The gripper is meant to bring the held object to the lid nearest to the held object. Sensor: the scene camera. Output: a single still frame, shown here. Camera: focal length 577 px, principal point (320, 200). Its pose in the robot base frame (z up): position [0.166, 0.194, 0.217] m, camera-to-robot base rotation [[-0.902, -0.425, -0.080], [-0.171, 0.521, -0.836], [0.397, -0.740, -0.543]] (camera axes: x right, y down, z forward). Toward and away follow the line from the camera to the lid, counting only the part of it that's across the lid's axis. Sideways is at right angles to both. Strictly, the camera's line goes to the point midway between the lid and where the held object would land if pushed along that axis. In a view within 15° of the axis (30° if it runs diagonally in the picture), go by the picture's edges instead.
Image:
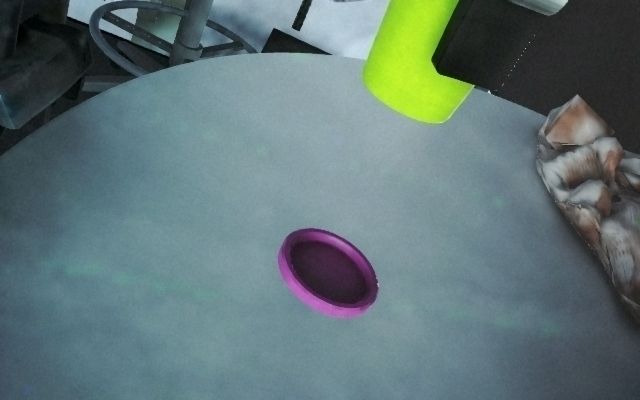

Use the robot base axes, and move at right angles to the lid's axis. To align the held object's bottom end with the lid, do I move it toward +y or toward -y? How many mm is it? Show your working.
Move to the right ≈ 9.0 mm, along [-0.99, 0.16, 0.00]
Move further from the camera ≈ 7.3 mm, along [-0.16, -0.99, 0.00]
y: 9.0 × 0.16 + 7.3 × -0.99 = -5.8 mm
Answer: -y, 5.8 mm

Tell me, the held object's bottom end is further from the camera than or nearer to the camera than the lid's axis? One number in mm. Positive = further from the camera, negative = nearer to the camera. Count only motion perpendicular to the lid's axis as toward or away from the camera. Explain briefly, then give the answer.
Leading end at (405, 95), lid at (331, 265)
Gap along the axis ≈ 90.5 mm
Pushed straight in, it lands at (309, 264)
Its miss has a component of 10.0 px nearer to the camera
Scale that way ≈ 1.38 px/mm
Offset = 10.0 / 1.38 = 7.2 mm
Answer: -7.2

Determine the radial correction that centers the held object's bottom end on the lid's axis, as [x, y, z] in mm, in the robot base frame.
[-10.0, -5.7, 0.0]

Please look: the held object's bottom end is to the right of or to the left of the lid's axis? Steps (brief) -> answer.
Leading end at (405, 95), lid at (331, 265)
Gap along the axis ≈ 90.5 mm
Pushed straight in, it lands at (309, 264)
Its miss has a component of 19.8 px to the left
Scale that way ≈ 2.21 px/mm
Offset = 19.8 / 2.21 = 9.0 mm
Answer: left

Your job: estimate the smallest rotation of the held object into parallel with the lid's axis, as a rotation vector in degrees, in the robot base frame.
[-1, -1, 0]

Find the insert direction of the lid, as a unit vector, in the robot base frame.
[0.00, 0.00, -1.00]

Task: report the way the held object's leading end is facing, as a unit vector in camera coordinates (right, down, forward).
[-0.38, 0.76, 0.53]
